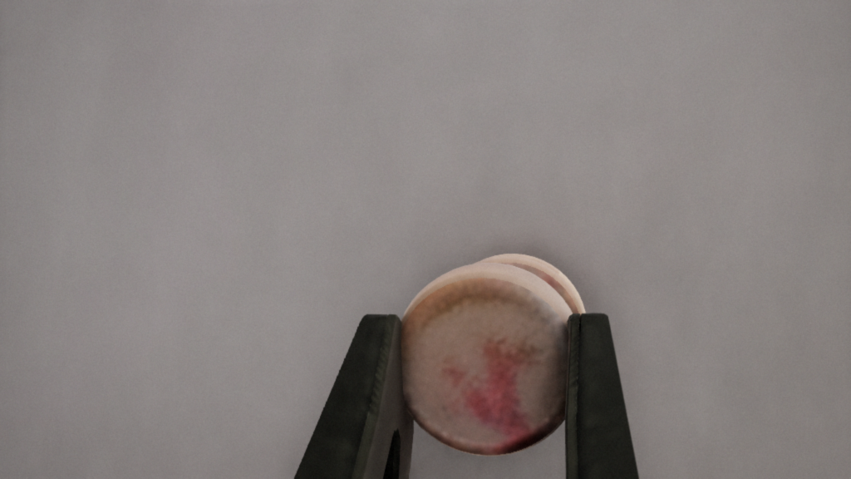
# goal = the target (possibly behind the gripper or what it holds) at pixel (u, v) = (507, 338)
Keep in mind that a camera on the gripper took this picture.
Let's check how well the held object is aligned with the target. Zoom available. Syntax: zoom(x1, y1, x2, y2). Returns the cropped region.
zoom(350, 199, 630, 479)
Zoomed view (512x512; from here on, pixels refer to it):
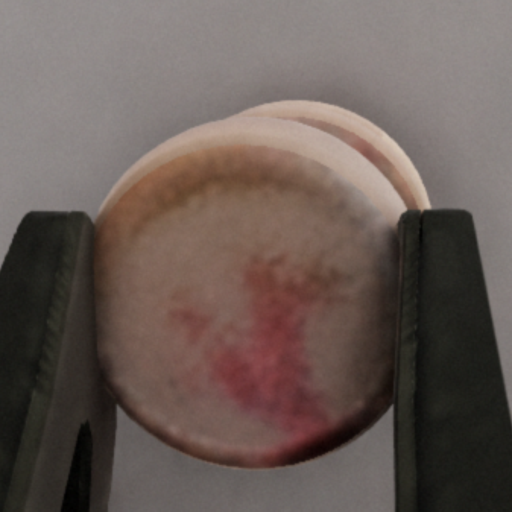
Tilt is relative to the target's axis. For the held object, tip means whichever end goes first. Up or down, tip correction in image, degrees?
Down 9°
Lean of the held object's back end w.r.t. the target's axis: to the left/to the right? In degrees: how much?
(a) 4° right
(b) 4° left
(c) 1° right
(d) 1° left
b
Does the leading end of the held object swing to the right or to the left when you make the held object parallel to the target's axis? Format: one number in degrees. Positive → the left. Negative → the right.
4
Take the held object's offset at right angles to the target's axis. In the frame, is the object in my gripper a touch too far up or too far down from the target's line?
up
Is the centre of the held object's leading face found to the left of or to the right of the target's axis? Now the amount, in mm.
1.9 mm left
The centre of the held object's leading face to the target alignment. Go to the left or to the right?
right
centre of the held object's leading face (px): [259, 273]
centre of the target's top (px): [287, 254]
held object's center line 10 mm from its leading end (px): [245, 311]
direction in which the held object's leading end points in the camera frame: [0.17, -0.17, 0.97]
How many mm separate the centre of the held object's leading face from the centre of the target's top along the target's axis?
Can't tell exactly when looking along the axis: roughly 13 to 31 mm. A side view would help.
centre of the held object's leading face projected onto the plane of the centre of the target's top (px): [266, 243]
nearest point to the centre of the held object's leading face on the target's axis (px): [283, 286]
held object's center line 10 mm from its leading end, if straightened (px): [255, 291]
